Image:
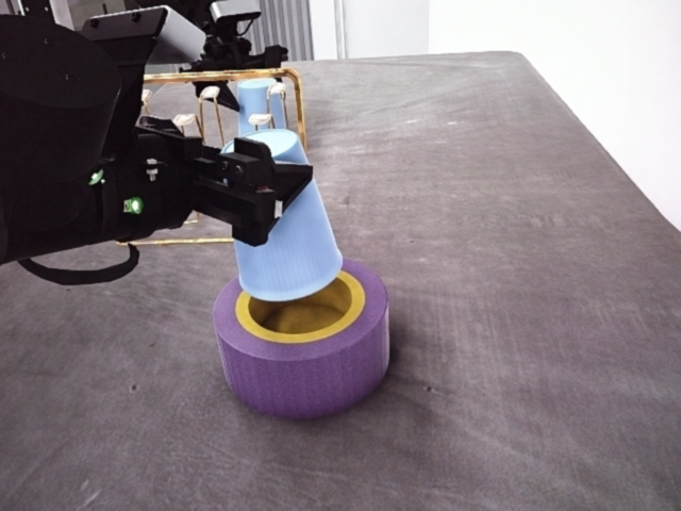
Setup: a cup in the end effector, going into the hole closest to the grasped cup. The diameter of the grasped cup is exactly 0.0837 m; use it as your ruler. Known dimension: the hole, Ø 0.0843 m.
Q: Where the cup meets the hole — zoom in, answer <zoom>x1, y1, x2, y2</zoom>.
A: <zoom>190, 150, 420, 380</zoom>
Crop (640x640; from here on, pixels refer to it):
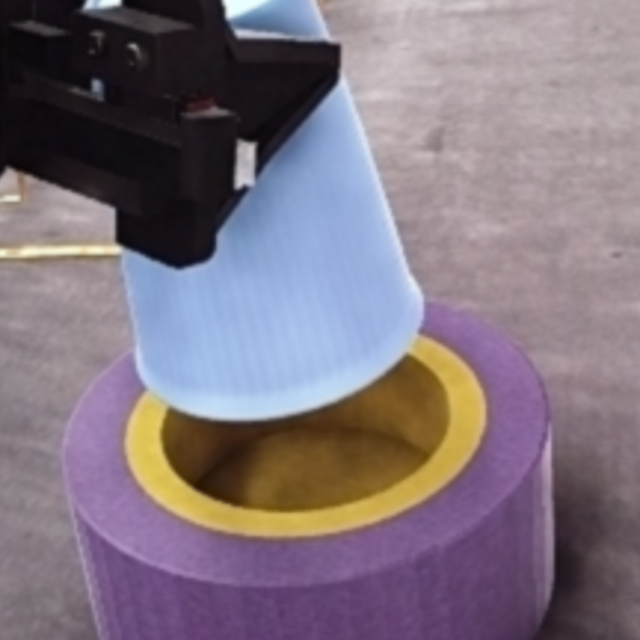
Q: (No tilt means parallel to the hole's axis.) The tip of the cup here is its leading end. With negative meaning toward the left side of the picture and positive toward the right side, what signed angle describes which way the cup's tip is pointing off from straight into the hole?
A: +6°
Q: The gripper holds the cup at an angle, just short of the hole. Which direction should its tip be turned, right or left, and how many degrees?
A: Left, 6 degrees
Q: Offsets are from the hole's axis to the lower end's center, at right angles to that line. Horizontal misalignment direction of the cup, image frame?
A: left
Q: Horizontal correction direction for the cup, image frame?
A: right
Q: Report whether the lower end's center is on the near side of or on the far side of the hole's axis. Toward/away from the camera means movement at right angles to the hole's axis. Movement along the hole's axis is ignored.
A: far side
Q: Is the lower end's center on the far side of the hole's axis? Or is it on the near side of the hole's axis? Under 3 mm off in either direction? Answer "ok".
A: far side
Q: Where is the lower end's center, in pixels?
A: (280, 329)
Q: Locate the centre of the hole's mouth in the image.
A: (306, 417)
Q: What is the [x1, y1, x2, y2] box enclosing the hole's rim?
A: [161, 336, 450, 511]
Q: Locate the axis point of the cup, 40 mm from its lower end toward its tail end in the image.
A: (250, 212)
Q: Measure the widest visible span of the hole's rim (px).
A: 291 px
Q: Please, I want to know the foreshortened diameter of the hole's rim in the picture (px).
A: 172 px
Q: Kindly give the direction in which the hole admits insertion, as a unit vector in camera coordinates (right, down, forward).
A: [0.06, 0.84, 0.54]
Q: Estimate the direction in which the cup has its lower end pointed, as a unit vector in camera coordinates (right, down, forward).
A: [0.16, 0.82, 0.55]
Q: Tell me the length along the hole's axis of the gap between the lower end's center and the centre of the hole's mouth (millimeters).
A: 25.1 mm
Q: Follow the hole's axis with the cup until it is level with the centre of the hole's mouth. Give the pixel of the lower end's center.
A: (289, 400)
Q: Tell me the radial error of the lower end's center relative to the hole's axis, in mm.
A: 10.5 mm
